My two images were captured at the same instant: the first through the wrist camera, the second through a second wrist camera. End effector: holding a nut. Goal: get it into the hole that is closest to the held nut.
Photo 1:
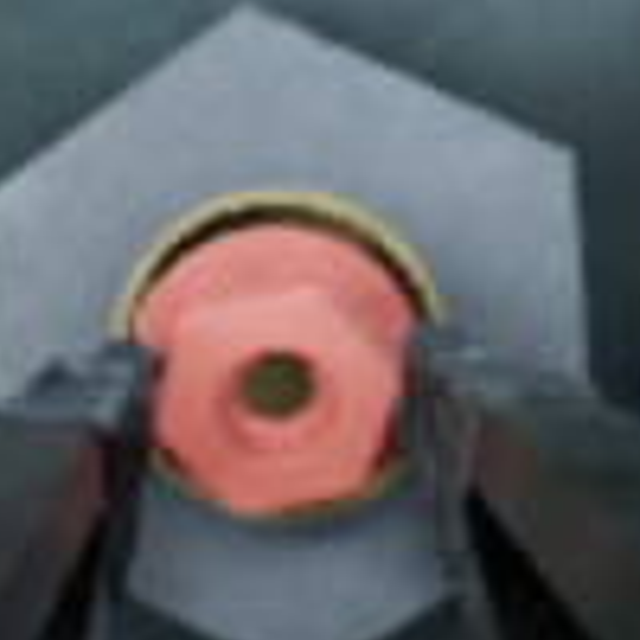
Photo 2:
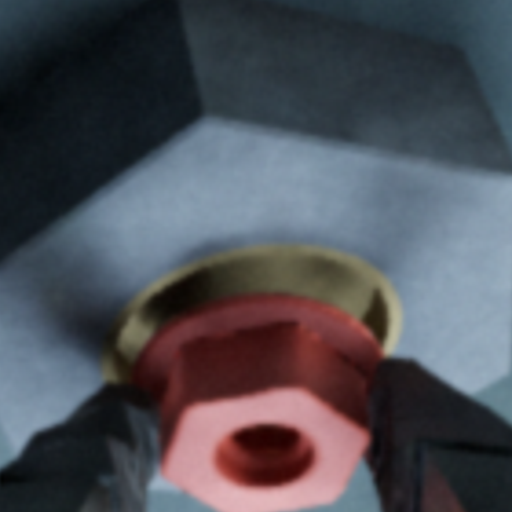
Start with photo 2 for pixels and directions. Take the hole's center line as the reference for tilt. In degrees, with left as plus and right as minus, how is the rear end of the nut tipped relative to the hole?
+6.9°
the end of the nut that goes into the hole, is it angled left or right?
right
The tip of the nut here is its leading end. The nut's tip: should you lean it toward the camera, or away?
toward
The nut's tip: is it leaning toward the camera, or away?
away
